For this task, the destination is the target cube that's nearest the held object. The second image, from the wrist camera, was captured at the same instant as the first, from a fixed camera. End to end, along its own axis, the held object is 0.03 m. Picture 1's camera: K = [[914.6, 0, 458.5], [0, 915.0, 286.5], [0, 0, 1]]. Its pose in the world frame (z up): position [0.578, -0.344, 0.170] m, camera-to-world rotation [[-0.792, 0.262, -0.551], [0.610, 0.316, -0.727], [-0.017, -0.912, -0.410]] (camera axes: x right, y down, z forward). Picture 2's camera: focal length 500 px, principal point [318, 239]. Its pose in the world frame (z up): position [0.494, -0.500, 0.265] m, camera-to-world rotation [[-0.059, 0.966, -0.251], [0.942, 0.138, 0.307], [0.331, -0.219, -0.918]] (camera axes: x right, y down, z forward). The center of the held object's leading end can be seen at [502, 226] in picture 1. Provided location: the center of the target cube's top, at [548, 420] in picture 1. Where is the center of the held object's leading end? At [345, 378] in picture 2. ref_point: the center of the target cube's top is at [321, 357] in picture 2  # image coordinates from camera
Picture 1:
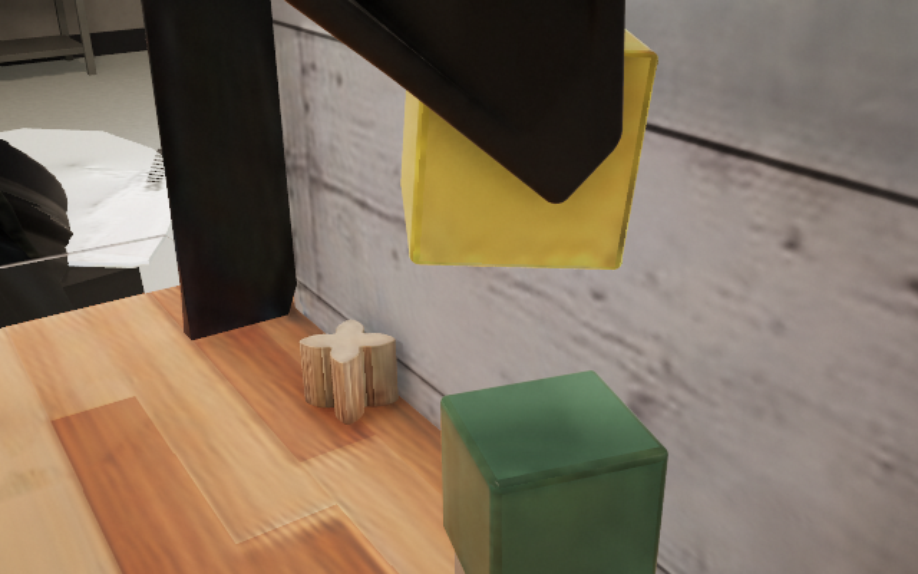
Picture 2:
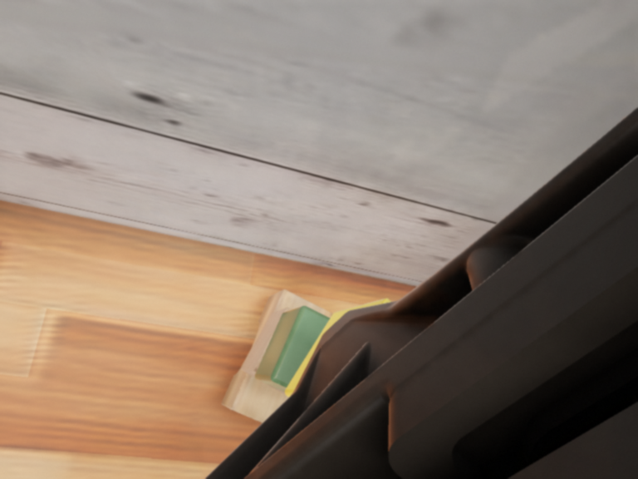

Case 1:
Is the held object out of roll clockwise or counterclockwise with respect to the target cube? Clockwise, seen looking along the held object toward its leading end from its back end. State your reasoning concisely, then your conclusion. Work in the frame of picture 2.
Across its leading end, its midline runs from [320, 422] to [368, 338]
Matched to the target cube, that would run from [328, 427] to [361, 333]
So it's rolled about 12° clockwise
So: clockwise

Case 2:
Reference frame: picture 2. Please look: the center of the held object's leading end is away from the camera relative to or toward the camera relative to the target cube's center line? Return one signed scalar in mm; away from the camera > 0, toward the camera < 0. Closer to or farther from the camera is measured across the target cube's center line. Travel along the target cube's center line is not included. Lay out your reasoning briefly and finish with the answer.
Picture 2: leading end at [345, 378], target cube at [321, 357]
Picture 1: leading end at [502, 226], target cube at [548, 420]
Let g be the gap along the axis, d the offset away from picture 2's camera, and s the offset downward in picture 2
s ≈ 6.4 mm
In picture 2 it looks 7.1 mm out along the axis: 0.34 g + 0.94 d - 0.05 s = 7.1
In picture 1 it looks 28.0 mm out along the axis: 0.84 g - 0.38 d - 0.38 s = 28.0
Solving: g = 34.2 mm, d = -4.5 mm
So: -4.5

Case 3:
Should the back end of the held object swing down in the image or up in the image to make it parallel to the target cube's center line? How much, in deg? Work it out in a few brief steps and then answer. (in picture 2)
Leading end at [345, 378]
10 mm back along its center line: [362, 378]
If it were straight, that would be at [359, 380]
The difference has a component of 1.6 px up in the image
At about 3.72 px/mm, that's 1.6 / 3.72 = 0.4 mm
Its back end leans asin(0.4 / 10) = 2° that way, so its leading end points down in the image
So: down, 2°

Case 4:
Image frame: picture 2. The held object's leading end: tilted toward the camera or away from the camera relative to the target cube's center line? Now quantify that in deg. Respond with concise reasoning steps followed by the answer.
If it were straight, the held object would be seen about 22° from end-on
It's seen about 28° from end-on
Its back end leans 28 - 22 = 6° away from the camera, so its leading end points toward the camera
So: toward, 6°
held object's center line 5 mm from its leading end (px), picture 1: [506, 195]
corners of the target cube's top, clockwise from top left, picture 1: [437, 393], [594, 365], [673, 450], [491, 488]
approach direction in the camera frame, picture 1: [0.02, 0.91, 0.41]
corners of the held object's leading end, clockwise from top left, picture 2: [334, 310], [401, 365], [357, 450], [282, 393]
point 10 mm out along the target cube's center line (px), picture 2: [331, 357]
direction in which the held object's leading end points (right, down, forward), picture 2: [-0.42, 0.25, 0.87]
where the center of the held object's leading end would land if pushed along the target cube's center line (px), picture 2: [309, 375]
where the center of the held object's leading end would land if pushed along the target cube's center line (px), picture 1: [502, 423]

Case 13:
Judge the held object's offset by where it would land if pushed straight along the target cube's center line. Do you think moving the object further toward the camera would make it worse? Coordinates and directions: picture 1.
Yes

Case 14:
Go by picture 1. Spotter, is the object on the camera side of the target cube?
Yes
